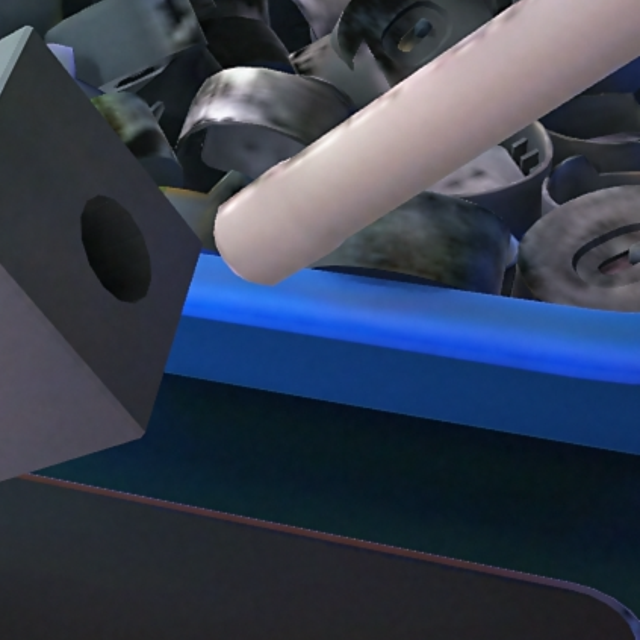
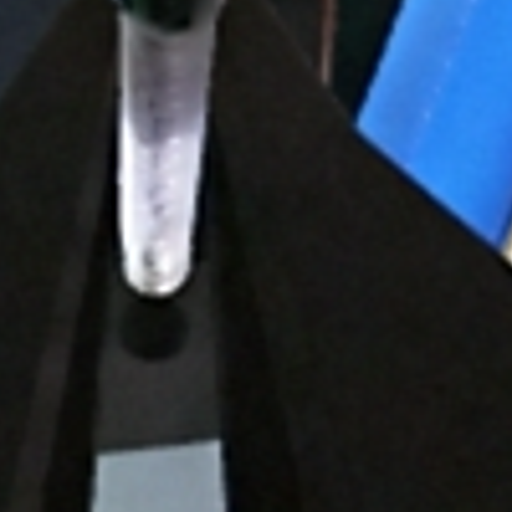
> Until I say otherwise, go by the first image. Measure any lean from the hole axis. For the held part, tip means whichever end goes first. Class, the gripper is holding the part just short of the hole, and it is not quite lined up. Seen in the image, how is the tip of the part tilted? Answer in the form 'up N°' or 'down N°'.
down 11°
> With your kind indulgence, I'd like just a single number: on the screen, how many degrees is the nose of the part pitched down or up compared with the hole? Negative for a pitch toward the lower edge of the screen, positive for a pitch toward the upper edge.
-11°
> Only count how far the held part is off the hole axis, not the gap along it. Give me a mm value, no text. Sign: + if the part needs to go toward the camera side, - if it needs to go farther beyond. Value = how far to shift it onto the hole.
1.7
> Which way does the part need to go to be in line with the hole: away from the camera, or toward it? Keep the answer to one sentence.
It needs to go toward the camera.
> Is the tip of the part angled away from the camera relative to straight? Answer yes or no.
yes
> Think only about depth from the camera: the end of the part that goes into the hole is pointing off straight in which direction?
Away from the camera
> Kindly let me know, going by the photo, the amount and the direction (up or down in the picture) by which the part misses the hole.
Down, 4.5 mm
